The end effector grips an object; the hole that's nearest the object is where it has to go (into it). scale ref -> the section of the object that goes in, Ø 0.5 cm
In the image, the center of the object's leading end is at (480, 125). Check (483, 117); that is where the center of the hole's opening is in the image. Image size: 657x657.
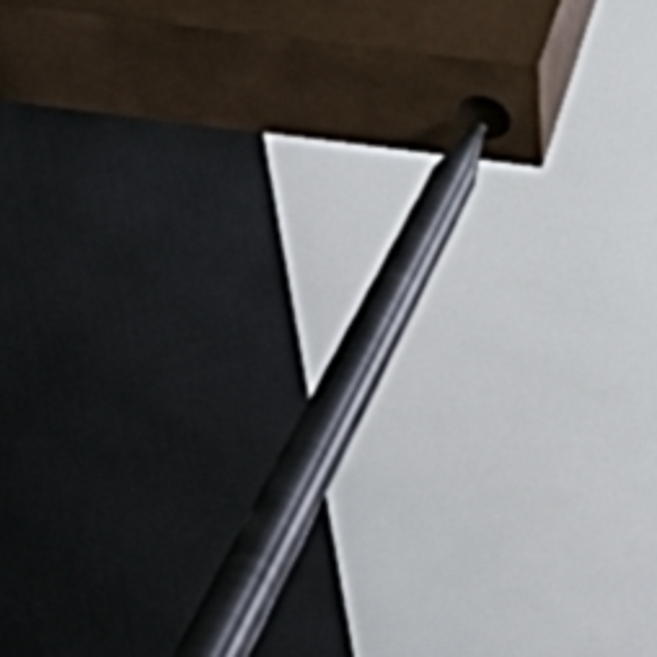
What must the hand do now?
Swing the object's rear end 3.7° right and 9.4° farther from the camera, pivoting on its leading end. Move the object 3.5 mm farther from the camera. Then push it straight in.
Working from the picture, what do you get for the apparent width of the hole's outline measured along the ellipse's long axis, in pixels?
57 px
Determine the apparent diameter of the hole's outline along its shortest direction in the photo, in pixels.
42 px
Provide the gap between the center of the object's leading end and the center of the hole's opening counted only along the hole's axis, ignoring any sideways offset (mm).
4.9 mm
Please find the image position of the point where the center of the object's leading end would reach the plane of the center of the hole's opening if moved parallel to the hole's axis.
(490, 97)
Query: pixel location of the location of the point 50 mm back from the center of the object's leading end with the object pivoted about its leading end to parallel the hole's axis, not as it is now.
(342, 492)
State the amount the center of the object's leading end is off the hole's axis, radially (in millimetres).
3.5 mm
